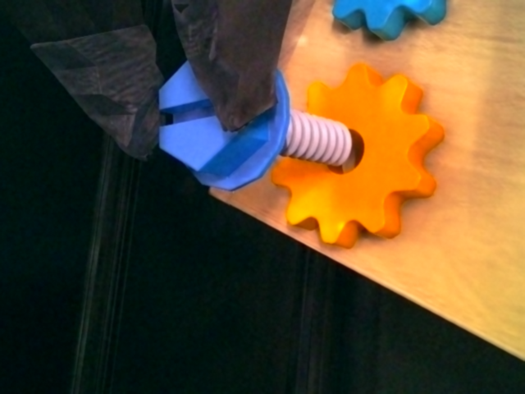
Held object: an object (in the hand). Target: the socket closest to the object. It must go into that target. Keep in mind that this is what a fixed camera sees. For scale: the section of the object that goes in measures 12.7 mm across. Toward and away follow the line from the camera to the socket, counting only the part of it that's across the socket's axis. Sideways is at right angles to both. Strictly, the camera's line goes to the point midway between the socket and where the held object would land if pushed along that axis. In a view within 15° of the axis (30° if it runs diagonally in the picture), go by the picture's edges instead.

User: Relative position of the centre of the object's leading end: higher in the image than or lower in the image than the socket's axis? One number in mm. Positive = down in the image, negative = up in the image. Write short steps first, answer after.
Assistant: Leading end at (338, 146), socket at (344, 151)
Gap along the axis ≈ 3.7 mm
Pushed straight in, it lands at (345, 150)
Its miss has a component of 2.0 px up in the image
Scale that way ≈ 3.49 px/mm
Offset = 2.0 / 3.49 = 0.6 mm
Answer: -0.6
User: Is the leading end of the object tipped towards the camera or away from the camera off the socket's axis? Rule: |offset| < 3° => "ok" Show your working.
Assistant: If it were straight, the object would be seen about 39° from end-on
It's seen about 33° from end-on
Its tail end leans 39 - 33 = 6° towards the camera, so its leading end points away from the camera
Answer: away
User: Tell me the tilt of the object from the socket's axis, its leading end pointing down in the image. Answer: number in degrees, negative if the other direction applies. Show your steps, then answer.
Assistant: Leading end at (338, 146)
50 mm back along its center line: (223, 119)
If it were straight, that would be at (219, 88)
The difference has a component of 26.4 px down in the image
At about 4.28 px/mm, that's 26.4 / 4.28 = 6.2 mm
Its tail end leans asin(6.2 / 50) = 7° that way, so its leading end points up in the image
Answer: -7
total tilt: 9°
